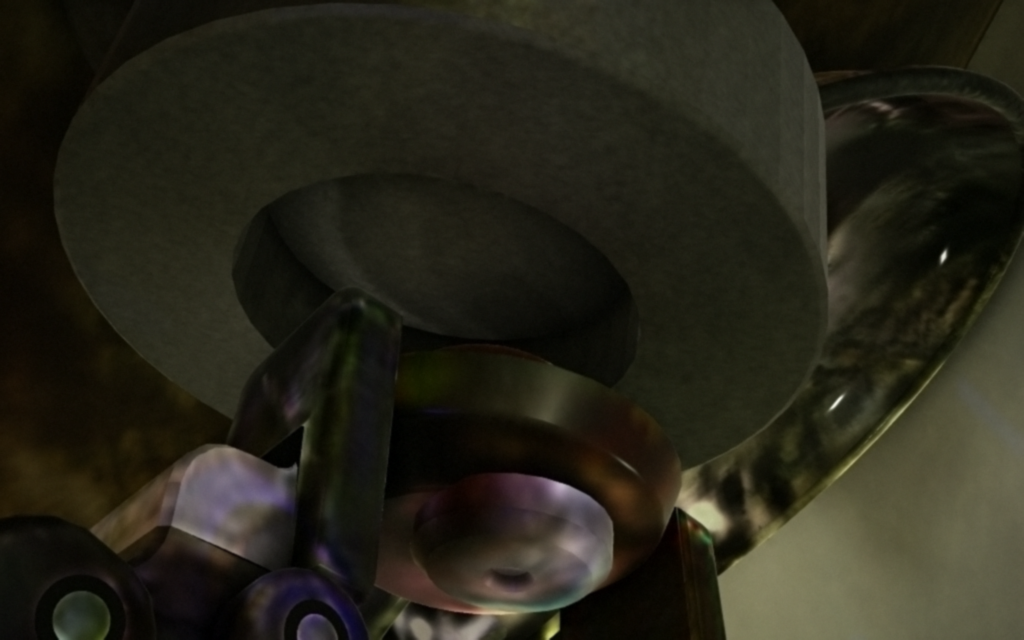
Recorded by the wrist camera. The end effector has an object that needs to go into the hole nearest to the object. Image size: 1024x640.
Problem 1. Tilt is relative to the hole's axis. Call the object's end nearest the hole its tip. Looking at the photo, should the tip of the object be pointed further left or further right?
It should be pointed further right.

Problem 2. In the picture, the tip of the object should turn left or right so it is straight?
right

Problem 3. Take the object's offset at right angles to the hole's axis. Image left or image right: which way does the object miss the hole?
Image right

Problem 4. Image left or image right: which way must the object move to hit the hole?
Image left

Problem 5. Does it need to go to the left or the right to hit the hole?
left

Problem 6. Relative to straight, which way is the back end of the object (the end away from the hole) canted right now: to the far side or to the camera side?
Camera side

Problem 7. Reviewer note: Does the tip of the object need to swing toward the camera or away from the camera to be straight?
The tip needs to swing 4° toward the camera.

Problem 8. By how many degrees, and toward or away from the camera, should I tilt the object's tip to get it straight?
4 degrees, toward the camera.

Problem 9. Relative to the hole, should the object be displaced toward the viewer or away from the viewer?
Toward the viewer

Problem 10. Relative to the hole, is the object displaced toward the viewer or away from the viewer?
Away from the viewer
